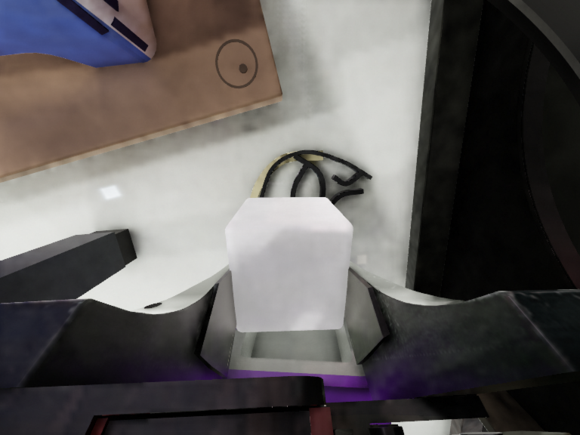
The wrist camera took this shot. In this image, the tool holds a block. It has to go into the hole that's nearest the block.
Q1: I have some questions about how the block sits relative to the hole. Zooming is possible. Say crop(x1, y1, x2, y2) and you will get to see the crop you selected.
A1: crop(140, 130, 430, 420)
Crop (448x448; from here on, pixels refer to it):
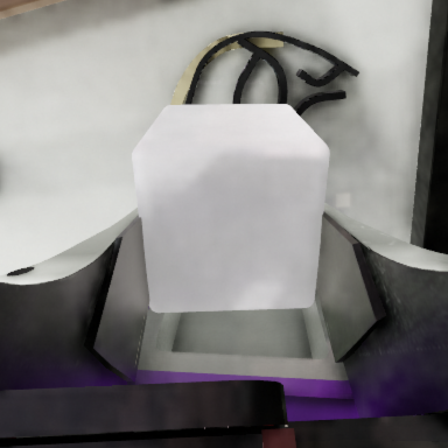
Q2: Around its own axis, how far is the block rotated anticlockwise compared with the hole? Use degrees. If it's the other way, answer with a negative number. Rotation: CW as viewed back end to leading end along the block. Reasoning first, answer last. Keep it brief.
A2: Across its leading end, its midline runs from (164, 259) to (294, 256)
Matched to the hole, that would run from (165, 256) to (295, 260)
So it's rolled about 5° anticlockwise
Answer: 5
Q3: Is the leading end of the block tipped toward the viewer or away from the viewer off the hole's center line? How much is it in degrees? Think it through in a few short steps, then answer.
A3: Leading end at (230, 258)
50 mm back along its center line: (229, 169)
If it were straight, that would be at (230, 166)
The difference has a component of 2.3 px toward the viewer
At about 0.78 px/mm, that's 2.3 / 0.78 = 2.9 mm
Its back end leans asin(2.9 / 50) = 3° that way, so its leading end points away from the viewer
Answer: Away, 3°
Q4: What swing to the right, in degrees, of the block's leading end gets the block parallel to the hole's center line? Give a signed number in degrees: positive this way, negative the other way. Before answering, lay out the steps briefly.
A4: Leading end at (230, 258)
50 mm back along its center line: (229, 169)
If it were straight, that would be at (230, 166)
The difference has a component of 0.5 px to the left
At about 2.14 px/mm, that's 0.5 / 2.14 = 0.2 mm
Its back end leans asin(0.2 / 50) = 0° that way
Answer: 0
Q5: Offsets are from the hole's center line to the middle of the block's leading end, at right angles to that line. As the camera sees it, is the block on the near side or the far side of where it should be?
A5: the far side
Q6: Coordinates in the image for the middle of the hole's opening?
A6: (242, 290)
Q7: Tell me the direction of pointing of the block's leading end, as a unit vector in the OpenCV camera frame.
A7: [0.00, 0.95, 0.32]
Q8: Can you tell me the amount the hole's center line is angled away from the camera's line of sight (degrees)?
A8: 48°
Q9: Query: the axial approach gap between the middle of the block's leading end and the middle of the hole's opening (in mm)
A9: 14.5 mm
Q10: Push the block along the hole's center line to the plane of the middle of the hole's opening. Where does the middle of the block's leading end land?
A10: (230, 281)
